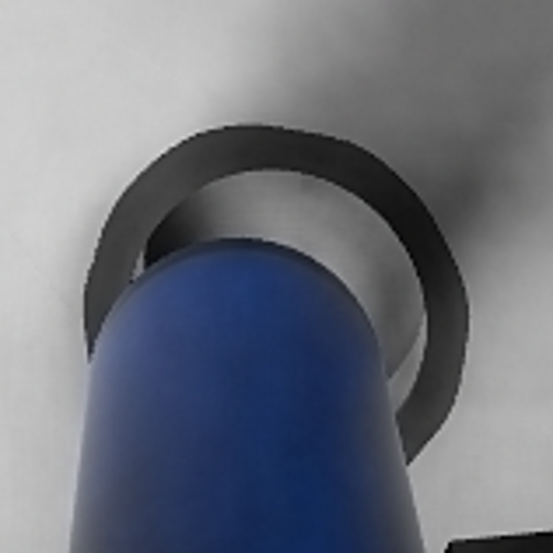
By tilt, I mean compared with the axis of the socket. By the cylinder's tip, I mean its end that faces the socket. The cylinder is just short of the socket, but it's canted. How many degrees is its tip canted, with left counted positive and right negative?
+6.8°
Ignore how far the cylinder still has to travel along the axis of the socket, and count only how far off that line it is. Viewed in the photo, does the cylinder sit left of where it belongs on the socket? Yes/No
Yes
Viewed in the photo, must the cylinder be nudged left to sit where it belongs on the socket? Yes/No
No
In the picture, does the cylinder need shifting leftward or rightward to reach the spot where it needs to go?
It needs shifting rightward.
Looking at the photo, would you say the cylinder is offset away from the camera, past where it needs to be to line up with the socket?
Yes
